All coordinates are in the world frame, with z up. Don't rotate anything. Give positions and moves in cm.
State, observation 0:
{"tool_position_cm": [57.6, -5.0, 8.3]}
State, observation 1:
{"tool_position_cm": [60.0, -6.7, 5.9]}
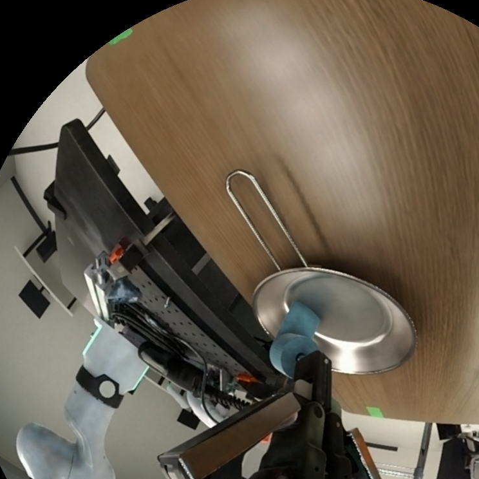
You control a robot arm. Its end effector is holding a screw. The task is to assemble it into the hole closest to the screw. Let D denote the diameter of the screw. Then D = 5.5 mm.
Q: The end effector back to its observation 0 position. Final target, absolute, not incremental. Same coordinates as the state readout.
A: [57.6, -5.0, 8.3]
